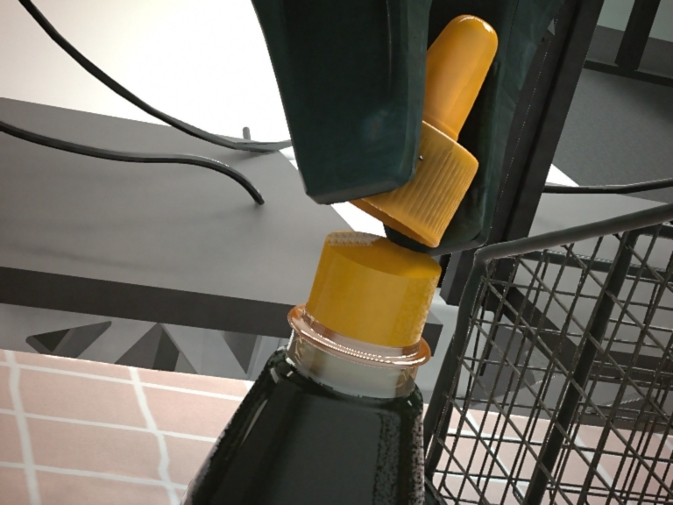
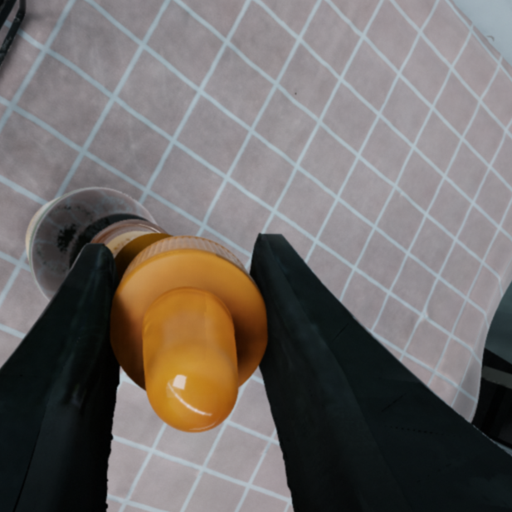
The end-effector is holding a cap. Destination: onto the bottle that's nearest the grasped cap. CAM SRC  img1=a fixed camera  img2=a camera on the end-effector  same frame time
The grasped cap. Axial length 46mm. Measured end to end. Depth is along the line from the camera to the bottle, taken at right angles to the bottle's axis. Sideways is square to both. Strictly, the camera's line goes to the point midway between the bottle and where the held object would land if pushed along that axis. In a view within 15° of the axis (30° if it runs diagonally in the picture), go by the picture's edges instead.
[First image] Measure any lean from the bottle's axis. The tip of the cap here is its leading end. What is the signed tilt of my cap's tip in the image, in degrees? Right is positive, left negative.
-14°

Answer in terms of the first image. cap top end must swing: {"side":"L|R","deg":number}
{"side":"L","deg":14}

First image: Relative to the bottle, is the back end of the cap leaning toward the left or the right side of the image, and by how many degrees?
Toward the right side, 14 degrees

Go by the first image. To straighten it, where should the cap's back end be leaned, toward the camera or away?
It should be leaned toward the camera.

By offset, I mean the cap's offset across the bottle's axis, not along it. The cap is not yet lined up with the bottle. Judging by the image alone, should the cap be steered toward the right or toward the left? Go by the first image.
Toward the right

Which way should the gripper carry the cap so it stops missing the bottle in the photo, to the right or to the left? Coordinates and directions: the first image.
It should carry it to the right.

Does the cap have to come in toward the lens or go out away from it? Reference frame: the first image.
out

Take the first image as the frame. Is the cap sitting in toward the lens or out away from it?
in
